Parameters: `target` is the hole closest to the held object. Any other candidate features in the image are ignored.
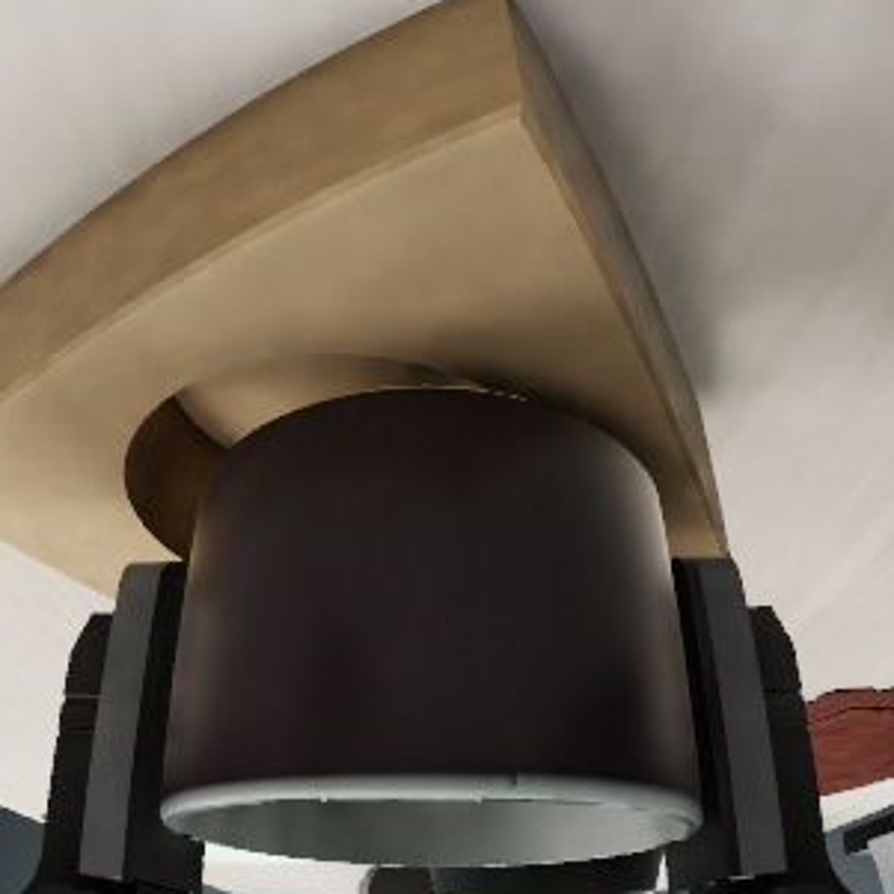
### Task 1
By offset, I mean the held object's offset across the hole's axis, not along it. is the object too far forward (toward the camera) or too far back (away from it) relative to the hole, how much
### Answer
too far forward, 3.2 mm
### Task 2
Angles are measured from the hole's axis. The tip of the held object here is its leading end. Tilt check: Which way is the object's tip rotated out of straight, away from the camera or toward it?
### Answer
The tip is rotated 2° toward the camera.
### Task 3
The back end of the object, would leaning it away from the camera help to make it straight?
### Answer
No
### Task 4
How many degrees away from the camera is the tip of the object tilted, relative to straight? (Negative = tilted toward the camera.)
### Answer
-2°
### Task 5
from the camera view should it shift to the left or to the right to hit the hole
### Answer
to the left
